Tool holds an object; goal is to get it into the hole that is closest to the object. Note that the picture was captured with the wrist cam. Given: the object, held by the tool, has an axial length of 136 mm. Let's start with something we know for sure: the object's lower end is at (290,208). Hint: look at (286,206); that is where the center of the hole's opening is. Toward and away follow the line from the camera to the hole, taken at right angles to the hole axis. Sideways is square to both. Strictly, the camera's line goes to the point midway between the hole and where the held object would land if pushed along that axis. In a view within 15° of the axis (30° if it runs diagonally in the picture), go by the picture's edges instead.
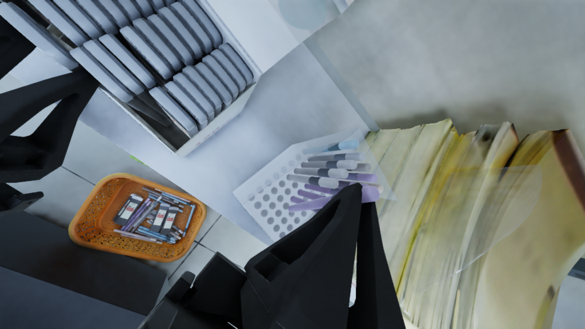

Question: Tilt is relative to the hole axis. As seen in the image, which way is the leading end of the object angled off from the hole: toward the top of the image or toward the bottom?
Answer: bottom
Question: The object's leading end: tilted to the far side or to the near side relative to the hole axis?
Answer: far side
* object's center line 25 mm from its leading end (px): (298,207)
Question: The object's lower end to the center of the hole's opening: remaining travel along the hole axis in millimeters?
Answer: Hard to tell at this size: probably 3 to 27 mm. A closer look would settle it.
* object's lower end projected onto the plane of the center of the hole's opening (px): (286,206)
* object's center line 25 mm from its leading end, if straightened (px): (300,213)
